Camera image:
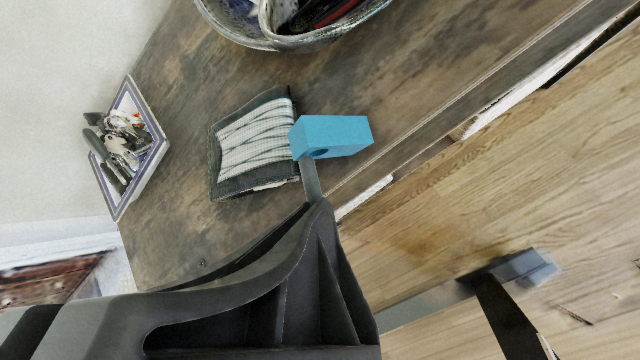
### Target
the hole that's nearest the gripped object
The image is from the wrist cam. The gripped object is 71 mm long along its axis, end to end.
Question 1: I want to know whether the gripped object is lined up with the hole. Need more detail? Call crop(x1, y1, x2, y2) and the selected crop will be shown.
crop(250, 130, 350, 230)
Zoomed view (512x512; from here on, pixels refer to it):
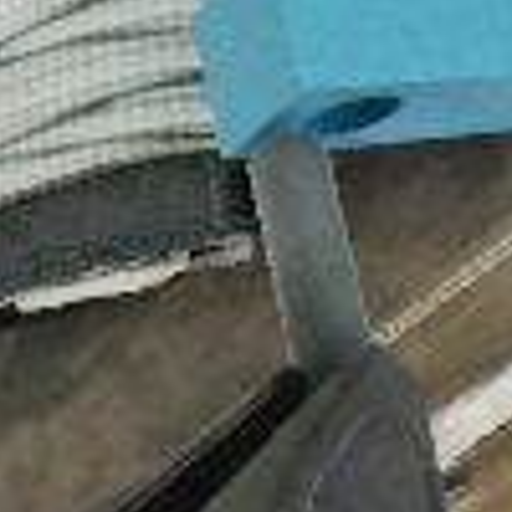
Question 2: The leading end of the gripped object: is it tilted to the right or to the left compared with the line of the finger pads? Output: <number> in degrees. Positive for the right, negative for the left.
1
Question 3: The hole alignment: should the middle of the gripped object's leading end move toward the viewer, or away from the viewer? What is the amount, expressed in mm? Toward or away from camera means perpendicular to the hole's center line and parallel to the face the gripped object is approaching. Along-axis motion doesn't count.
Can't tell exactly from this view: probably between 2 mm away and 14 mm away. A closer look or another angle would help.
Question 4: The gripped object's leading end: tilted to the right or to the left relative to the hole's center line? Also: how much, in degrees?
0 deg
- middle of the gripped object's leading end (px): [284, 143]
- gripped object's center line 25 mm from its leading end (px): [326, 325]
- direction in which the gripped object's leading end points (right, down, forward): [-0.23, -0.96, 0.14]
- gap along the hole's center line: 3 mm
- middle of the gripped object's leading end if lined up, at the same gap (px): [353, 134]
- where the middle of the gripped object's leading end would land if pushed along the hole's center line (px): [279, 125]
